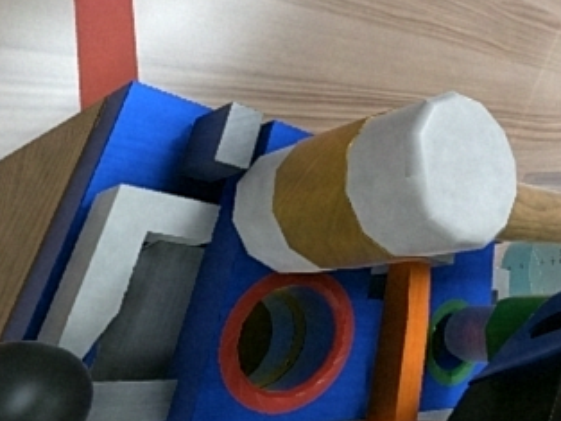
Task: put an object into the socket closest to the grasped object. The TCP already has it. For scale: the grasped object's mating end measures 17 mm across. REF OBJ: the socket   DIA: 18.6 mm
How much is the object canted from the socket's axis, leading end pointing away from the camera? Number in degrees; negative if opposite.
7.7
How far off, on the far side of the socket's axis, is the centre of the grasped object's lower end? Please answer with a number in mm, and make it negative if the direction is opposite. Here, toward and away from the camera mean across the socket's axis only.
-2.6
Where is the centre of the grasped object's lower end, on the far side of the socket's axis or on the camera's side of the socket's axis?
Camera's side
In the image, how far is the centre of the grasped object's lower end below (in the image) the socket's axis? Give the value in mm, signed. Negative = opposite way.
-2.8
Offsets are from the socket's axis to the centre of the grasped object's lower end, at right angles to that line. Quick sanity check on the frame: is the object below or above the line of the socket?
Above
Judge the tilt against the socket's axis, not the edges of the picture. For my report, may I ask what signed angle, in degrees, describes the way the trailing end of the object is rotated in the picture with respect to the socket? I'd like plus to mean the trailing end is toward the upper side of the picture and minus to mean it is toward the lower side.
-3.2°
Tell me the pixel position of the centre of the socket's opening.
(454, 341)
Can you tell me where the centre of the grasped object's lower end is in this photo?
(461, 332)
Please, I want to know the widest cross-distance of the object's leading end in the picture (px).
50 px
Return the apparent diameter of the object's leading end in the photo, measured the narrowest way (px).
35 px
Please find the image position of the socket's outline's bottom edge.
(452, 374)
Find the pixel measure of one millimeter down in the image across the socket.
3.2
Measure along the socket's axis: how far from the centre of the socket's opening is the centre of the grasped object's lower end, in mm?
5.5 mm
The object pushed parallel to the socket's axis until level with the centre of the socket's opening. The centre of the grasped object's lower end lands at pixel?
(449, 332)
